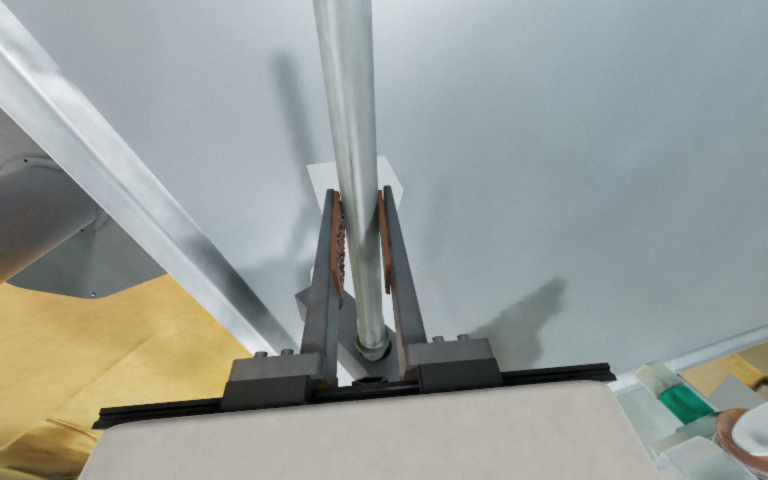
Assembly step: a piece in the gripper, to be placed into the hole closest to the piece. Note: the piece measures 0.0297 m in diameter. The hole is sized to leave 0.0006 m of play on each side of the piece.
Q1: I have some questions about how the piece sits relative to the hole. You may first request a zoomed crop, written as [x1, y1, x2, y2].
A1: [320, 250, 480, 410]
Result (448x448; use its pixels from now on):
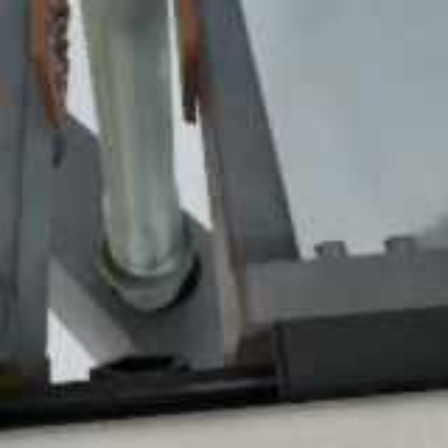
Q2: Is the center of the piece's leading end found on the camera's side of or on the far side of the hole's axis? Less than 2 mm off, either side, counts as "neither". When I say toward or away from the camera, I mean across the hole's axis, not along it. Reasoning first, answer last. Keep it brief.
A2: Leading end at (149, 279), hole at (155, 268)
Gap along the axis ≈ 1.8 mm
Pushed straight in, it lands at (149, 282)
Its miss has a component of 13.4 px towards the camera
Scale that way ≈ 2.65 px/mm
Offset = 13.4 / 2.65 = 5.1 mm
So: Camera's side
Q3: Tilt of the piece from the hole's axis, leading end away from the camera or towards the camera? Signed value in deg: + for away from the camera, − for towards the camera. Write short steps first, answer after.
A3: If it were straight, the piece would be seen about 35° from end-on
It's seen about 27° from end-on
Its back end leans 35 - 27 = 8° towards the camera, so its leading end points away from the camera
So: 8
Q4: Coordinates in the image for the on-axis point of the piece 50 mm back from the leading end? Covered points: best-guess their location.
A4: (141, 193)
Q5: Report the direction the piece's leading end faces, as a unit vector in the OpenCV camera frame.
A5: [0.02, 0.75, 0.66]
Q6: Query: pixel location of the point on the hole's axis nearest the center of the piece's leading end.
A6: (154, 265)
